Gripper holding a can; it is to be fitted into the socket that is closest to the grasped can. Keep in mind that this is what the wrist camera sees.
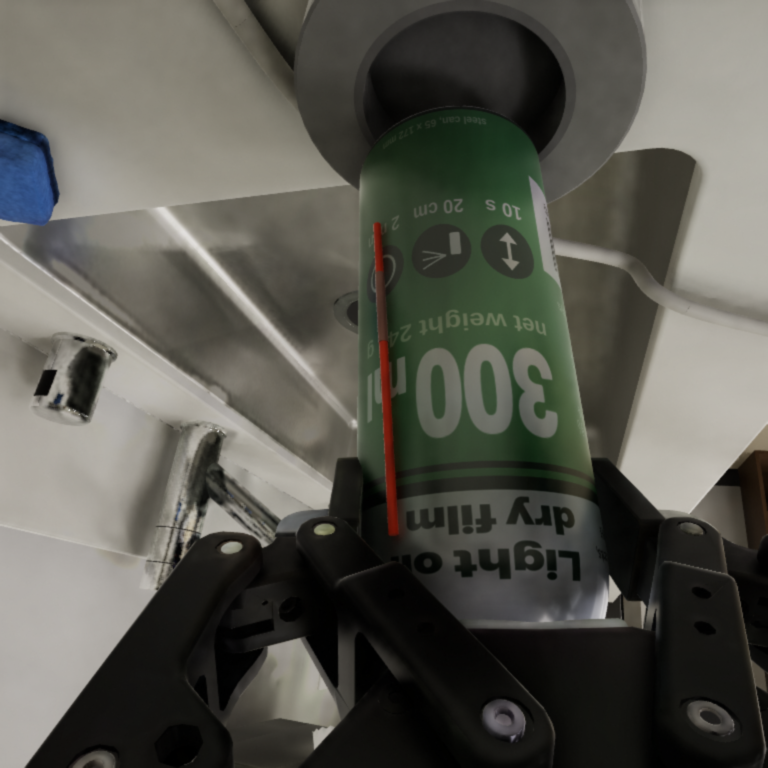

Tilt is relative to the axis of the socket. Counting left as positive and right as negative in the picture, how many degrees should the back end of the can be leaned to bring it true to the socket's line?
8°

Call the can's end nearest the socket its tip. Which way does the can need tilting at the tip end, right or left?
Right

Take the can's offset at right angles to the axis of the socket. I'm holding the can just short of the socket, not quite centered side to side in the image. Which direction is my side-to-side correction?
Rightward.

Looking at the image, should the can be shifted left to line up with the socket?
No

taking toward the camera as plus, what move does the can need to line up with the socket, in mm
+25 mm

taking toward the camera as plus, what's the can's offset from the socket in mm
-25 mm

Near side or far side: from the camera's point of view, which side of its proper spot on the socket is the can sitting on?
Far side
